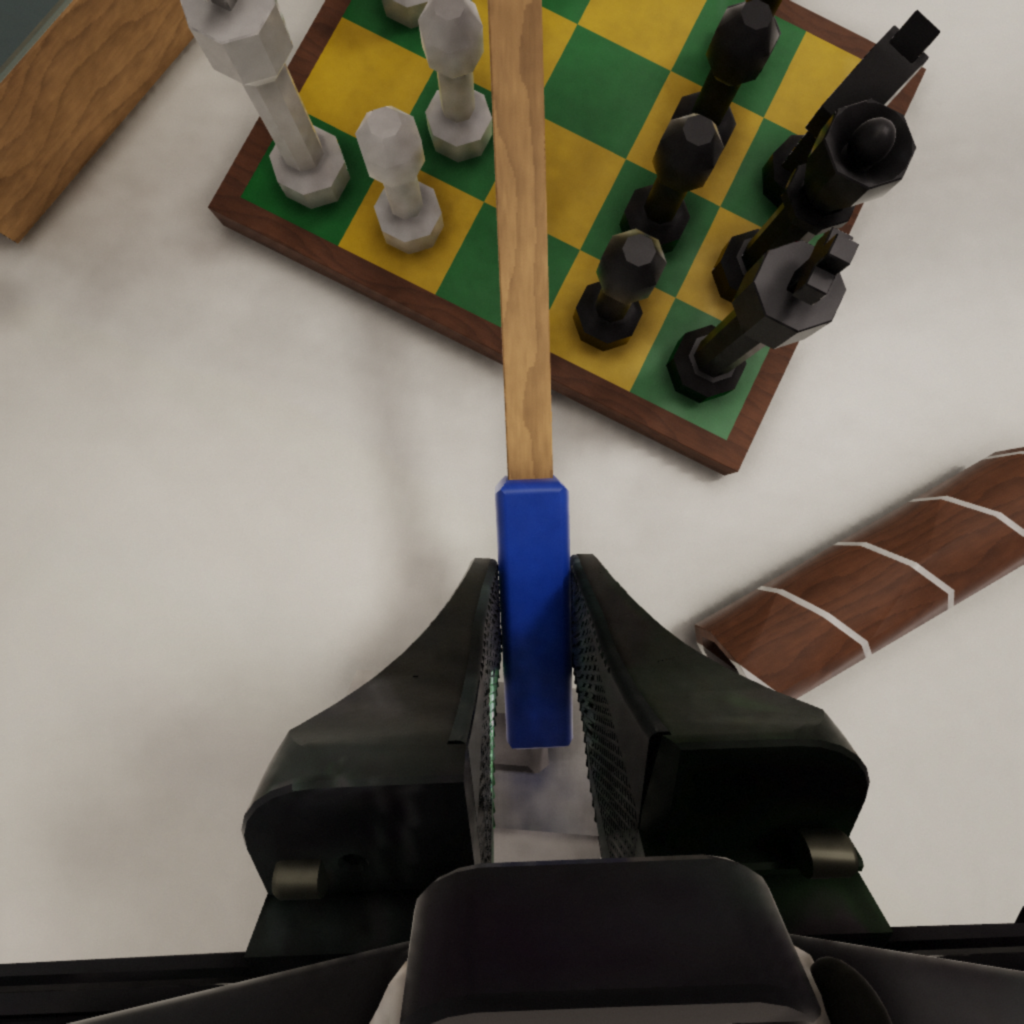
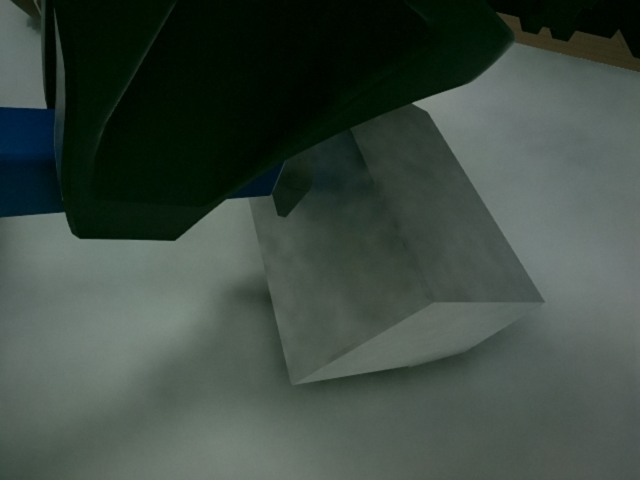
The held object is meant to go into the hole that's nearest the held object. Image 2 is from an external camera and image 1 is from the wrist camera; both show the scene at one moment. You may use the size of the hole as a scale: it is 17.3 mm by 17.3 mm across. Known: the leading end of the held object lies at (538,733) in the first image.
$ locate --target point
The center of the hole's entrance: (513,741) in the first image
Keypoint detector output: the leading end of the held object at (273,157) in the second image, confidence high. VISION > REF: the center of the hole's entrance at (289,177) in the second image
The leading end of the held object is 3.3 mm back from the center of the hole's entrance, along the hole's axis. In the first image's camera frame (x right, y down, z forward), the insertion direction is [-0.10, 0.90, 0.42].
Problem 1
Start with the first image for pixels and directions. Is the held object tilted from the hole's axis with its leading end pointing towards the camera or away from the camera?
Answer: Towards
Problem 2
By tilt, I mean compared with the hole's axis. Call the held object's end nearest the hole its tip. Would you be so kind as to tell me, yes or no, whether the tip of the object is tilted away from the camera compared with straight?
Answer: No
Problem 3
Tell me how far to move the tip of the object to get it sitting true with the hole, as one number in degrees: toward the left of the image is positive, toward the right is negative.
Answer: 10°
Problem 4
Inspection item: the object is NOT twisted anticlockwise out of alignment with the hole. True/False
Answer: False
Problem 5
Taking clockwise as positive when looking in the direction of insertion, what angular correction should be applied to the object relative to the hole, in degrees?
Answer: 2°
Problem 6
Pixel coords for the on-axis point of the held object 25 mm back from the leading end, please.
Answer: (535,642)
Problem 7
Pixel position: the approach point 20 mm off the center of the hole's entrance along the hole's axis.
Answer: (522,681)
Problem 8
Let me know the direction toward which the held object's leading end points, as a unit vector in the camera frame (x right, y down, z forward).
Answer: [0.04, 0.98, 0.21]
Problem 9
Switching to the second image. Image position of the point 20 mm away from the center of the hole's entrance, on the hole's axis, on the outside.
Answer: (214,158)
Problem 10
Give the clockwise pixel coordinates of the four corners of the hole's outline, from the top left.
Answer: (299,129), (317,181), (280,224), (266,174)
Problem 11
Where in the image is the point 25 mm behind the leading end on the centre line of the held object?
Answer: (171,159)
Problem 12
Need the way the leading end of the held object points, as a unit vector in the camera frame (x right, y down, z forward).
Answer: [0.84, -0.14, 0.53]
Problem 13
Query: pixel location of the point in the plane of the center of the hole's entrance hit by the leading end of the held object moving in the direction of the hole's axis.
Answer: (284,160)
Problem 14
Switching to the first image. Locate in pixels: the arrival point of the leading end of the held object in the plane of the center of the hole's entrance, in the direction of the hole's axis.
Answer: (536,742)
